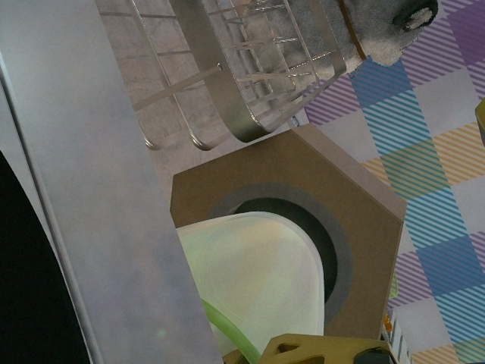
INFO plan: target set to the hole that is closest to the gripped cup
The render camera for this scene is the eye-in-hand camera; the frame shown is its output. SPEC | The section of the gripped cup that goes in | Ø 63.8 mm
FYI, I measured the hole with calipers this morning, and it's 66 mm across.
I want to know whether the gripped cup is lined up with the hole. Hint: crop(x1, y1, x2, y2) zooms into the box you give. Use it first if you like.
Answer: crop(120, 134, 350, 364)
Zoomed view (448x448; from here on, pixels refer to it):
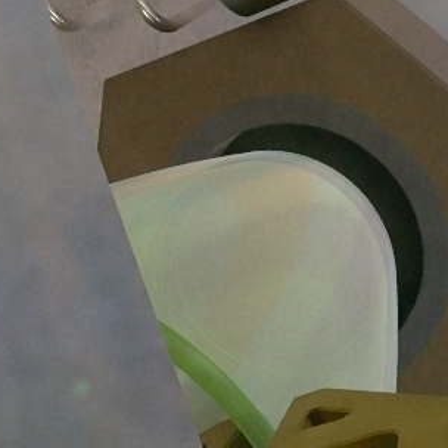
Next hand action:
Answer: Tilt the gripped cup's back end 3° left and 3° down in the image, pivoting on its leading end. Then push it straight in.
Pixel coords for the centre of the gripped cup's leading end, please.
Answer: [275, 268]
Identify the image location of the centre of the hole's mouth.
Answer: [294, 249]
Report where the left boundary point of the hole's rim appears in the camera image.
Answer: [175, 236]
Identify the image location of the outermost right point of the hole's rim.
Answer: [423, 263]
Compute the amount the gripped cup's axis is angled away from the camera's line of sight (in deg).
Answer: 22
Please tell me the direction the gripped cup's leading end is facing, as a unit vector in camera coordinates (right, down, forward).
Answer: [0.27, -0.12, 0.96]
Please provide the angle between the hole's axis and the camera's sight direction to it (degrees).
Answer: 24
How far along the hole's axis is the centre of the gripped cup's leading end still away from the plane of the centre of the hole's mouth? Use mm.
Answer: 17 mm
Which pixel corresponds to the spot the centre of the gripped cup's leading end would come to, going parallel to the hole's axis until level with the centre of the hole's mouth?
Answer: [294, 247]
